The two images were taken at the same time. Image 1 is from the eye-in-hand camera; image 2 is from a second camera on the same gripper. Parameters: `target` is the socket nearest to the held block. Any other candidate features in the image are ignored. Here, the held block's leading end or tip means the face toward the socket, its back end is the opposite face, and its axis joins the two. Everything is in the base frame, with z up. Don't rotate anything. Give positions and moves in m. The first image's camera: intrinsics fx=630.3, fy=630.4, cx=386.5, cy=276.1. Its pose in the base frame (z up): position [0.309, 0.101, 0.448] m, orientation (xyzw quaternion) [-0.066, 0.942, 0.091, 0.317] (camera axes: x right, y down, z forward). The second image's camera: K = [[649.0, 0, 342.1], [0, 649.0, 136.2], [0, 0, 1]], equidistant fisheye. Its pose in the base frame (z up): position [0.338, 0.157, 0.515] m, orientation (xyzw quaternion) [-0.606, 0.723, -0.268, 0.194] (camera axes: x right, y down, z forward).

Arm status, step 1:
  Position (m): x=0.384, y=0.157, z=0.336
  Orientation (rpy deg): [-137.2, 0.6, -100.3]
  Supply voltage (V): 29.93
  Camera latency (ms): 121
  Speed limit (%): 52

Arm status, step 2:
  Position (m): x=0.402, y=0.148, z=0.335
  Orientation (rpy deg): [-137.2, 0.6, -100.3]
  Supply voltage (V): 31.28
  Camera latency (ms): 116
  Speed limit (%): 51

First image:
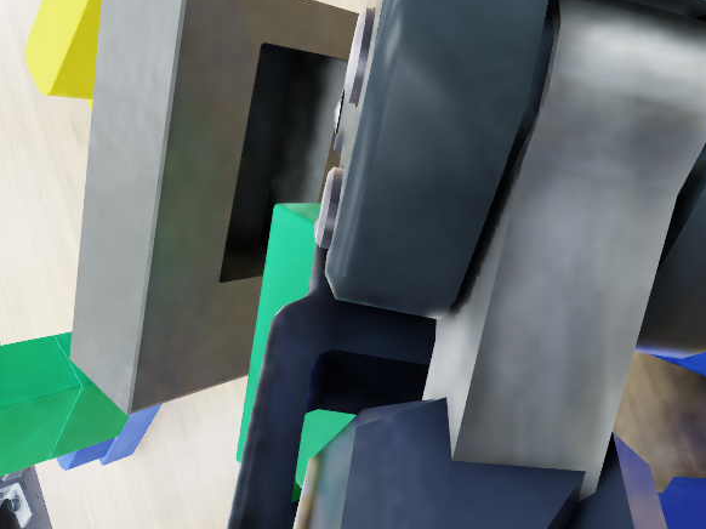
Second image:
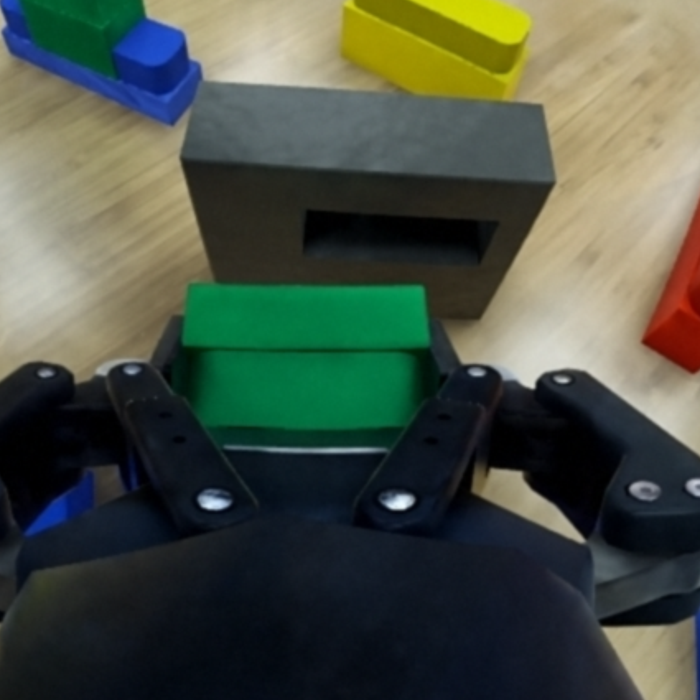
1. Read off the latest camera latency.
116 ms
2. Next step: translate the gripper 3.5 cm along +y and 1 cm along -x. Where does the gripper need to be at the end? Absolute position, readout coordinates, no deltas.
x=0.392, y=0.183, z=0.335
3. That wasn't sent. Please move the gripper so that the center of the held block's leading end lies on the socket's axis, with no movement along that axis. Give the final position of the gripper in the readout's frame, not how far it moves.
x=0.395, y=0.122, z=0.317
